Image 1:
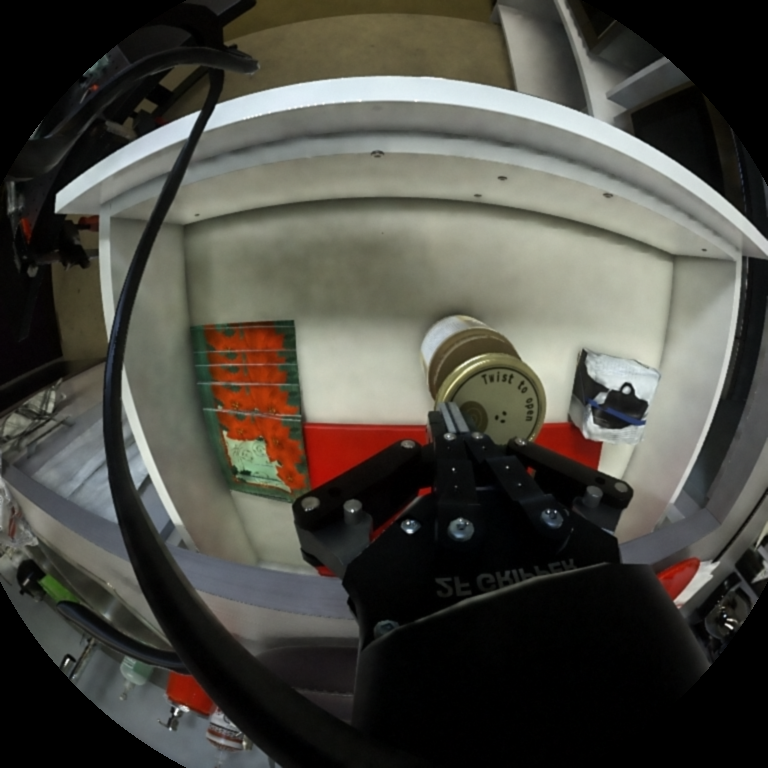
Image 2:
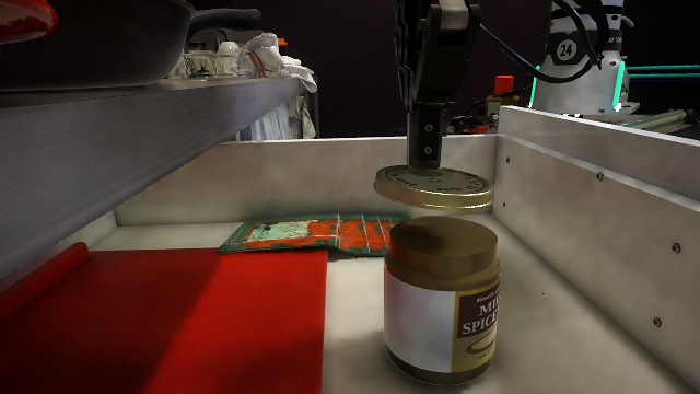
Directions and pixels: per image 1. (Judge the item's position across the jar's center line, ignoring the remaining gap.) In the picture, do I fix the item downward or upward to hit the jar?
Fix it upward in the picture.
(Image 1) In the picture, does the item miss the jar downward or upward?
It misses downward in the picture.
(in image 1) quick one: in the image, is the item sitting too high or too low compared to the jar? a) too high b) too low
b
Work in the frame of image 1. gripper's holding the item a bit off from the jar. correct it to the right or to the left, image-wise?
to the right
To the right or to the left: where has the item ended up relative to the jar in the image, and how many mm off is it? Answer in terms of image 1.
To the left, 1.9 mm
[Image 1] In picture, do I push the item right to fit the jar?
Yes
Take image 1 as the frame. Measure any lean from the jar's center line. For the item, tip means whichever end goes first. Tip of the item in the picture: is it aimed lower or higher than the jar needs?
lower
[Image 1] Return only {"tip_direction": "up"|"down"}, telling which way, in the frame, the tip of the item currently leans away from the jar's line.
{"tip_direction": "down"}
